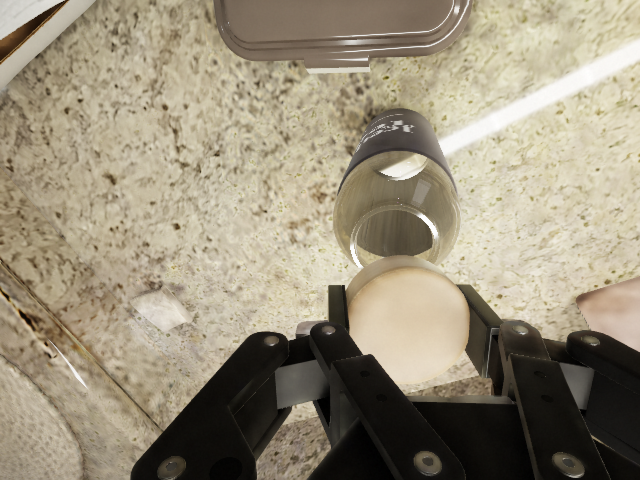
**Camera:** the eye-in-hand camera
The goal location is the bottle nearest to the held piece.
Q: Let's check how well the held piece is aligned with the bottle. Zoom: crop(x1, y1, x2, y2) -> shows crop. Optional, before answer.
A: crop(270, 130, 560, 420)
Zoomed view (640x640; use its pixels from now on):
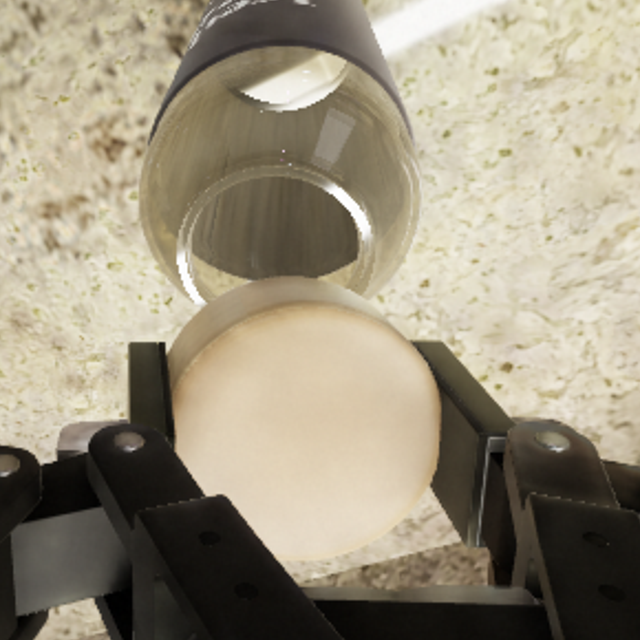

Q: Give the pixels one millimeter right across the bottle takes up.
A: 4.8

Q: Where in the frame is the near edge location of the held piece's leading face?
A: (279, 273)

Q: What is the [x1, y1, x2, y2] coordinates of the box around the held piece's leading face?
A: [158, 274, 407, 505]

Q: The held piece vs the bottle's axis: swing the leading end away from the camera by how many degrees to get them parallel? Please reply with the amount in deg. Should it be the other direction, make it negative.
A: -13

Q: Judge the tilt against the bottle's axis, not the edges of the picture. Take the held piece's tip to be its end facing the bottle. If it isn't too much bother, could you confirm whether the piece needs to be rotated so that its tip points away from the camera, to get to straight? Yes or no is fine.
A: No

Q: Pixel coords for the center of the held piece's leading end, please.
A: (282, 393)

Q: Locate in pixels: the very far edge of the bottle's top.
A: (271, 340)

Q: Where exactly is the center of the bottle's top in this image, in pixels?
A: (273, 257)

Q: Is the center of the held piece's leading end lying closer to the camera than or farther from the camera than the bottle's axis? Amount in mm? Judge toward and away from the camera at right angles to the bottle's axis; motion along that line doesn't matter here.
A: Farther, 20.7 mm

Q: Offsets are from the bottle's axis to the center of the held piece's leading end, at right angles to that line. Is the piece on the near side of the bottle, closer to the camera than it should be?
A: No

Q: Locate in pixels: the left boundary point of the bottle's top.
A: (175, 255)

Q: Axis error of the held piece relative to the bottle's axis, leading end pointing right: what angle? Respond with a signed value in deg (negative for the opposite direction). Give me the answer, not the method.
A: -11

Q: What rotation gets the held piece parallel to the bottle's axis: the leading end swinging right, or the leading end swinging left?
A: Right

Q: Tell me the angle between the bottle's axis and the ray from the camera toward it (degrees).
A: 27°

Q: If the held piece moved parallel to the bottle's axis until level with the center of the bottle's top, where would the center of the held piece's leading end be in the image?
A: (283, 341)
